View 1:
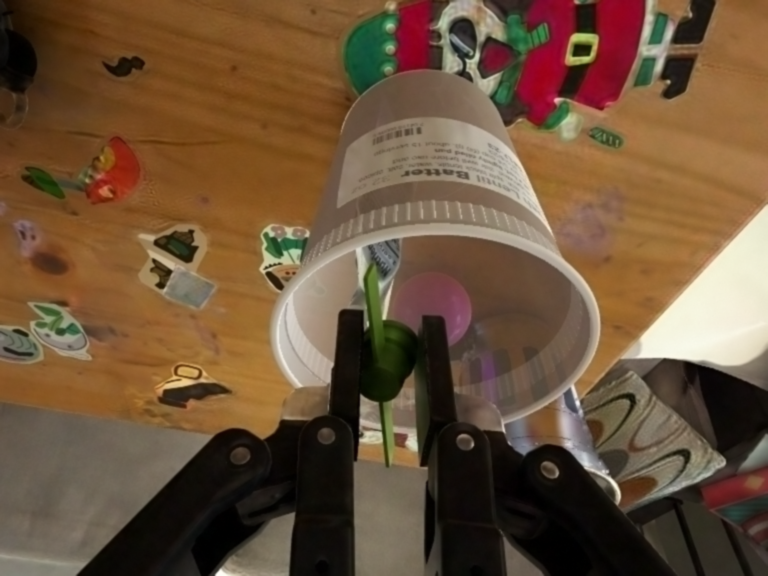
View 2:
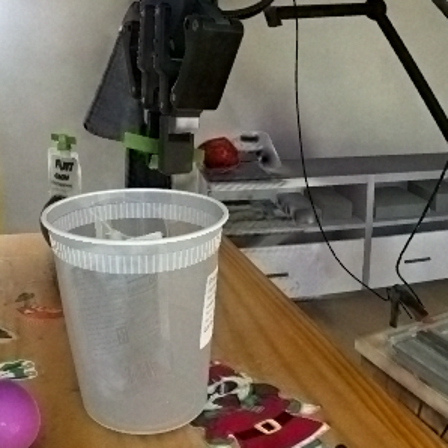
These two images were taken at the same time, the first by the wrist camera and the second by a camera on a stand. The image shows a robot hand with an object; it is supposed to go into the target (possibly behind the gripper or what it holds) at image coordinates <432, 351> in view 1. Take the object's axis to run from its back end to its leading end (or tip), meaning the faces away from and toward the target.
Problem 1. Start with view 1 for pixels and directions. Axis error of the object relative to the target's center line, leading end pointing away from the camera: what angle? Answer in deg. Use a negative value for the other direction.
16
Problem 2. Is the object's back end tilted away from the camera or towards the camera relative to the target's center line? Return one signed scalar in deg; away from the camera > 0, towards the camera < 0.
-16
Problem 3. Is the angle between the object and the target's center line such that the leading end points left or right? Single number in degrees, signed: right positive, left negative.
9
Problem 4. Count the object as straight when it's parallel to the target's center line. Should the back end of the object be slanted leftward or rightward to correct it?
It should be slanted rightward.
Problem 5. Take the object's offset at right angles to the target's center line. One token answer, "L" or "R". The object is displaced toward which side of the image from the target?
L
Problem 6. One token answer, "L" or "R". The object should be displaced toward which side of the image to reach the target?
R
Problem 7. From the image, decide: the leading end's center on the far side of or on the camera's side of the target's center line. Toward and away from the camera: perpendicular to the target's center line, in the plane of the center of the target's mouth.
camera's side
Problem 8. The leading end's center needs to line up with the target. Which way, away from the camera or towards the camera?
away
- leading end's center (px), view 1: (390, 344)
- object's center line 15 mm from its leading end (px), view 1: (381, 374)
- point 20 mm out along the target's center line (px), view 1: (434, 398)
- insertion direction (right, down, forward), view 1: [0.02, -0.71, 0.70]
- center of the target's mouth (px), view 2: (134, 210)
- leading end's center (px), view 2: (162, 169)
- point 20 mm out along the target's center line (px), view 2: (133, 179)
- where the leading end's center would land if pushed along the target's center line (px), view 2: (163, 199)
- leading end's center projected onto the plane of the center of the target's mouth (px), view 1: (391, 297)
